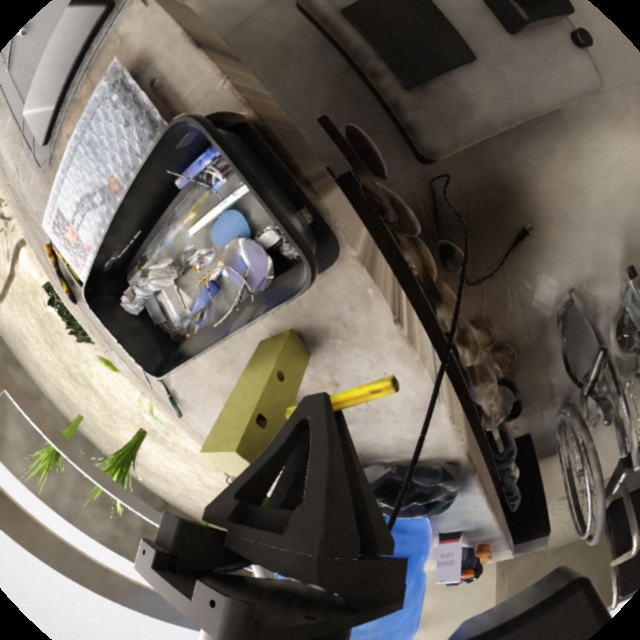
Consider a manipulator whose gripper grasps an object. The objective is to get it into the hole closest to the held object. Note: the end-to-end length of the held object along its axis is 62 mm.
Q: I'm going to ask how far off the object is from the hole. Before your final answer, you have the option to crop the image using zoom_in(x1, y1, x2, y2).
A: zoom_in(230, 370, 330, 470)
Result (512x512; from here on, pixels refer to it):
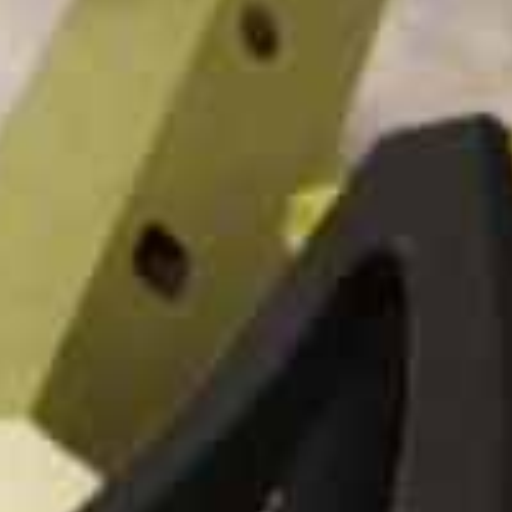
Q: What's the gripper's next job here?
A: Swing the object's tail end 4° toward the bottom of the picture, pivoting on its leading end. Then guide it straight in.
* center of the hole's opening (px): (161, 262)
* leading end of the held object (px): (303, 233)
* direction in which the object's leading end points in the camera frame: [-0.81, 0.39, 0.44]
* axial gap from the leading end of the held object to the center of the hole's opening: 20.8 mm
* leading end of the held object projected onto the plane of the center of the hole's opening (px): (161, 257)
